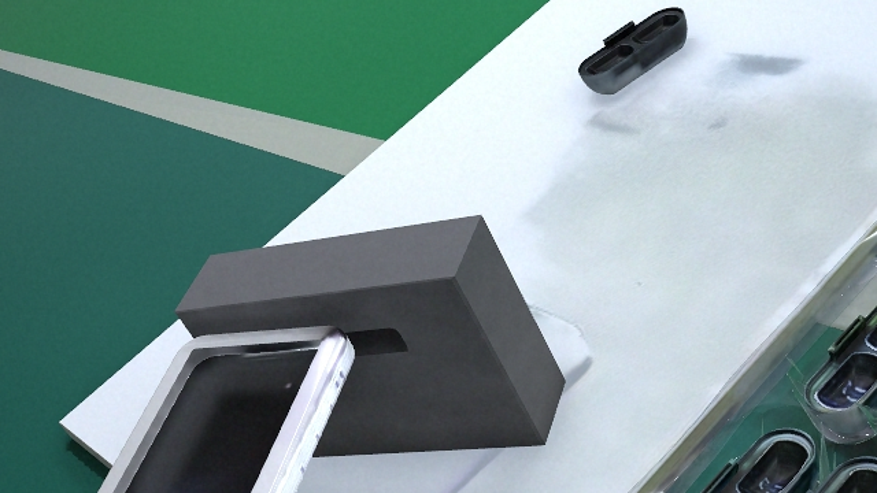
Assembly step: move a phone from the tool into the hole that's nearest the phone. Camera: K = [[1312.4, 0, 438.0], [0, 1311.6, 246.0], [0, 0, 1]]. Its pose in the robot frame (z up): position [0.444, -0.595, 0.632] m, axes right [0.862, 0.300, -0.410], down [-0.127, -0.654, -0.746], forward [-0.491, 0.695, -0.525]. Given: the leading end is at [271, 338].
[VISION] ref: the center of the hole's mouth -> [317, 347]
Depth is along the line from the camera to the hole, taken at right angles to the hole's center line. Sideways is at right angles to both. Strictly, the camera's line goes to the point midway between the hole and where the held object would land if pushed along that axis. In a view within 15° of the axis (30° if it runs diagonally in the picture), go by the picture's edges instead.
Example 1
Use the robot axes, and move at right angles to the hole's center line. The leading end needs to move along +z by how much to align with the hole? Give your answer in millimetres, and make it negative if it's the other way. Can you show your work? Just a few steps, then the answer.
Move right ≈ 17.5 mm, along [0.67, 0.00, -0.74]
Move farther from the camera ≈ -4.8 mm, along [-0.74, 0.00, -0.67]
z: 17.5 × -0.74 + -4.8 × -0.67 = -9.7 mm
Answer: -9.7
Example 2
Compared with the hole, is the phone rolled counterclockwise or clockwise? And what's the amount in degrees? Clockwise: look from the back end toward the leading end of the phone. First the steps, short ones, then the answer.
Across its leading end, its midline runs from [202, 344] to [346, 333]
Matched to the hole, that would run from [204, 346] to [344, 330]
So it's rolled about 3° clockwise
Answer: Clockwise, 3 deg
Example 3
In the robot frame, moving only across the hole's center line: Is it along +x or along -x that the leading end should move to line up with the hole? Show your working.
Move right ≈ 17.5 mm, along [0.67, 0.00, -0.74]
Move farther from the camera ≈ -4.8 mm, along [-0.74, 0.00, -0.67]
x: 17.5 × 0.67 + -4.8 × -0.74 = 15.3 mm
Answer: +x
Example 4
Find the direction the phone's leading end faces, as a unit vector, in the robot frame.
[-0.01, 1.00, 0.03]
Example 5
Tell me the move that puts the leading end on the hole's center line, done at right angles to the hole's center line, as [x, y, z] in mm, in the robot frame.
[15.3, 0.0, -9.7]
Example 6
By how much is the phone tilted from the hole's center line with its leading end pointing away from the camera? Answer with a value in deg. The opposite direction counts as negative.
0
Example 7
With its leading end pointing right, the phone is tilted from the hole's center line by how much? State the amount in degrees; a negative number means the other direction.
-2
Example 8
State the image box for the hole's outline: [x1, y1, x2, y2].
[230, 327, 410, 366]
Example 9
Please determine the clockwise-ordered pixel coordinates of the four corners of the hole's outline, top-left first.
[230, 344], [396, 327], [410, 351], [245, 366]
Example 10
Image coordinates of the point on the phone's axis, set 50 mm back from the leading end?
[222, 436]
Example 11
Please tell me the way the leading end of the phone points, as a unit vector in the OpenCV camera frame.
[0.28, -0.67, 0.69]
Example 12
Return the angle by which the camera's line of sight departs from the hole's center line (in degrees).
52 deg
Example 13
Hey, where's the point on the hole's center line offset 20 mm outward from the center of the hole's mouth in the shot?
[298, 384]
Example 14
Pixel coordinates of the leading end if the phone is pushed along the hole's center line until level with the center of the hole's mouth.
[274, 334]
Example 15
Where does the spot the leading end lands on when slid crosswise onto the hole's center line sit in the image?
[314, 352]
